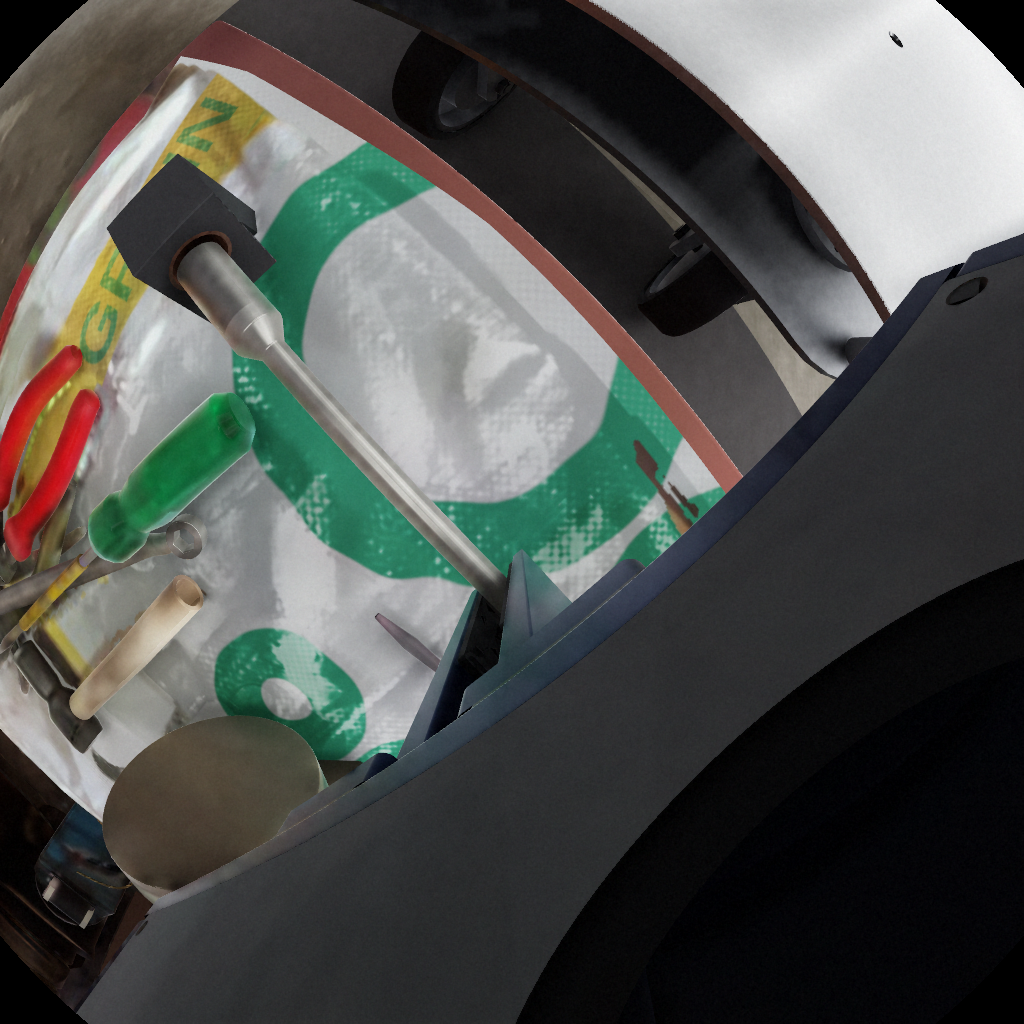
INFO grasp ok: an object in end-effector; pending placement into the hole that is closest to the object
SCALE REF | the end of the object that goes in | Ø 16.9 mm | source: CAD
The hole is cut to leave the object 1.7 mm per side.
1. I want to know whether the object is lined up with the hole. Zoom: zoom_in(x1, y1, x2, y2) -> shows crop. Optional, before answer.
zoom_in(120, 210, 330, 420)
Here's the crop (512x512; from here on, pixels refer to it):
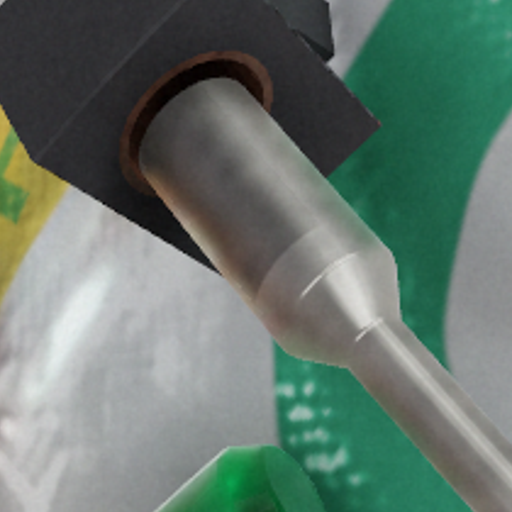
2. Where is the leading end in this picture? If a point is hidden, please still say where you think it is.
x=192, y=129
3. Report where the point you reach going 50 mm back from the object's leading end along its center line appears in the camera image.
x=406, y=382
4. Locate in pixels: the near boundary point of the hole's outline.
x=164, y=82
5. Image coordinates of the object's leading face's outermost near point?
x=168, y=98
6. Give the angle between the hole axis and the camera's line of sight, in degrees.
44°
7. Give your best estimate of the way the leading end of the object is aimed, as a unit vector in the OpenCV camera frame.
[-0.67, -0.72, -0.16]
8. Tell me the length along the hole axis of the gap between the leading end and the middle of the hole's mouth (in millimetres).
2.9 mm
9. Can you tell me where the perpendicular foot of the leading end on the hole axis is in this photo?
x=205, y=136
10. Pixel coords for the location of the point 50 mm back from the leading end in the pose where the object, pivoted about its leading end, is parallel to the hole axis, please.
x=384, y=372
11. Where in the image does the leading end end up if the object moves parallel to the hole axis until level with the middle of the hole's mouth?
x=184, y=118
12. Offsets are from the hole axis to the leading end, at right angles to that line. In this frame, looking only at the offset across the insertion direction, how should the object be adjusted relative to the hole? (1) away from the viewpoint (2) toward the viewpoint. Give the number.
1
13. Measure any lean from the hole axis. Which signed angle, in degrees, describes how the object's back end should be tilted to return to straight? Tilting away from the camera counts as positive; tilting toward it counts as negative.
-6°
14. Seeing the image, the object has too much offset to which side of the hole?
The left
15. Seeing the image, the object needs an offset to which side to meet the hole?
The right
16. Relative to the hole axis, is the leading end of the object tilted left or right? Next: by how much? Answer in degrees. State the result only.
left, 1°
